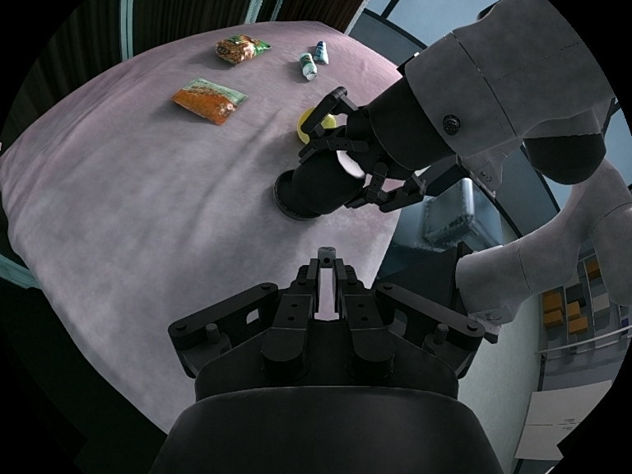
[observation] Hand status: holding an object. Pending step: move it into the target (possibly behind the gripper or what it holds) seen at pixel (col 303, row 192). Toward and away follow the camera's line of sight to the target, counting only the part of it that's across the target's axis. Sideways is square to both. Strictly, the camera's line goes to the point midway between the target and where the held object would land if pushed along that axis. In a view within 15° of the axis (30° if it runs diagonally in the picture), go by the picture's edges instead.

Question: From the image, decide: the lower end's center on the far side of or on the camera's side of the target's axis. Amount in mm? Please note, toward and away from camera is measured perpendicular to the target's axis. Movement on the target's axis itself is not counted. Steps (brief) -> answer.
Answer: Lower end at [316, 188], target at [303, 192]
Gap along the axis ≈ 25.0 mm
Pushed straight in, it lands at [310, 198]
Its miss has a component of 1.3 px towards the camera
Scale that way ≈ 0.55 px/mm
Offset = 1.3 / 0.55 = 2.4 mm
=> camera's side, 2.4 mm
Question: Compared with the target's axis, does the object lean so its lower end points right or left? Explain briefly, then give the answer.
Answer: Lower end at [316, 188]
50 mm back along its center line: [342, 169]
If it were straight, that would be at [333, 164]
The difference has a component of 9.7 px right
At about 0.86 px/mm, that's 9.7 / 0.86 = 11.3 mm
Its top leans asin(11.3 / 50) = 13° that way, so its lower end points left
=> left
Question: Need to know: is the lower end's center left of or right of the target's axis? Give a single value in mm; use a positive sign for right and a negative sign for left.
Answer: 12.9
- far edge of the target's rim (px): [314, 175]
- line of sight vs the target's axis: 39°
